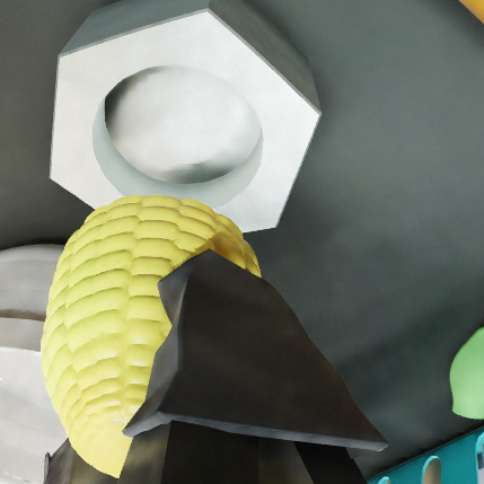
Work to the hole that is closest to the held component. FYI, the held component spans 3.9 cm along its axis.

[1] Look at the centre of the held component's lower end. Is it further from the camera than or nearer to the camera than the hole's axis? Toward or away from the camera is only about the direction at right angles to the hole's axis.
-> Further
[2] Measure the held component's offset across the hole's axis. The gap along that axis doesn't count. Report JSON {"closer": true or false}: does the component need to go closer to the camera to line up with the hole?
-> {"closer": true}
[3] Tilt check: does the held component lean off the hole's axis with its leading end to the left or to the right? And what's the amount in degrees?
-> Left, 1 degree
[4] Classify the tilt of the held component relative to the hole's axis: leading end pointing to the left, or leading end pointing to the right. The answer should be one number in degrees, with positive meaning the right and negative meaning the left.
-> -1
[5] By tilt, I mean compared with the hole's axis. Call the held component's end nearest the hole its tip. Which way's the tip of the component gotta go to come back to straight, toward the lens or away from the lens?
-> Toward
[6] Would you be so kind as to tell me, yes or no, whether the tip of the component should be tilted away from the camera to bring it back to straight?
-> No
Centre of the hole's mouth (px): (176, 145)
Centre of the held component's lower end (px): (159, 280)
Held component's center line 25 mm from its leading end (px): (142, 385)
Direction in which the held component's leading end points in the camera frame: [0.10, -0.71, 0.70]
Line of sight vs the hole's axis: 31 degrees
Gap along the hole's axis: 36.0 mm
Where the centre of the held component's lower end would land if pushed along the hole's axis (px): (179, 172)
